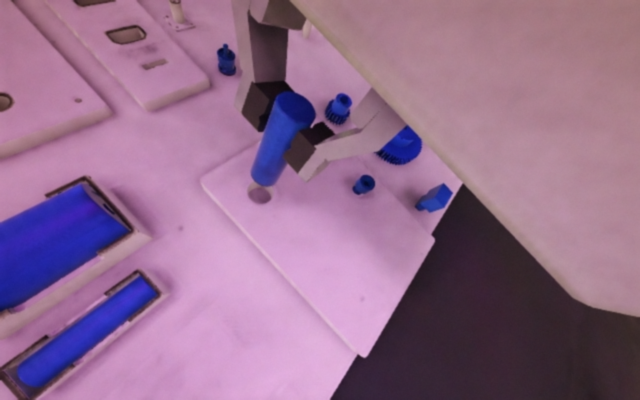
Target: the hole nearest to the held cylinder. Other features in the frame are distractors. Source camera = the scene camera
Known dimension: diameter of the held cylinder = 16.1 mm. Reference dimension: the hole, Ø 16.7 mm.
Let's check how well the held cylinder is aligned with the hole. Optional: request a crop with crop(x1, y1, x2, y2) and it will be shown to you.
crop(200, 90, 360, 250)
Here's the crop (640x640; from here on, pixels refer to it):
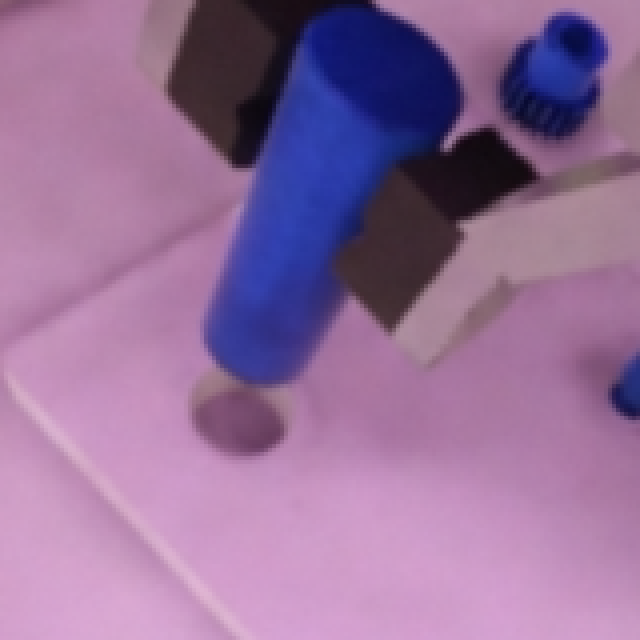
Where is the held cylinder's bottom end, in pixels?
(259, 337)
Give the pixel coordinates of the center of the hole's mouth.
(243, 406)
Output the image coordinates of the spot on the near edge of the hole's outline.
(233, 454)
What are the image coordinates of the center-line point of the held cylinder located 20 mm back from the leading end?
(300, 251)
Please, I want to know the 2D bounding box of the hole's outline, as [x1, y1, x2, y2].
[190, 360, 294, 455]
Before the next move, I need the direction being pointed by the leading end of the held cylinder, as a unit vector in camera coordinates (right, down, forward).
[-0.45, 0.42, 0.79]
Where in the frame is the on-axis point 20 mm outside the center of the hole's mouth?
(253, 357)
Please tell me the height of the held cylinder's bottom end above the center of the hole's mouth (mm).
26.0
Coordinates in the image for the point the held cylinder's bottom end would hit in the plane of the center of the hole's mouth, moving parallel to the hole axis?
(245, 404)
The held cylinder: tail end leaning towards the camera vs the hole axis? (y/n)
no
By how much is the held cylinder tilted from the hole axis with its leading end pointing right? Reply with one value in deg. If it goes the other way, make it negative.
-7
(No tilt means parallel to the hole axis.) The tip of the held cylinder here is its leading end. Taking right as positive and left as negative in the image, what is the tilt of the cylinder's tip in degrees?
-7°
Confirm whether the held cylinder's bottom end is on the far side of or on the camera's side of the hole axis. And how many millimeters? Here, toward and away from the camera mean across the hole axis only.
0.4 mm to the far side
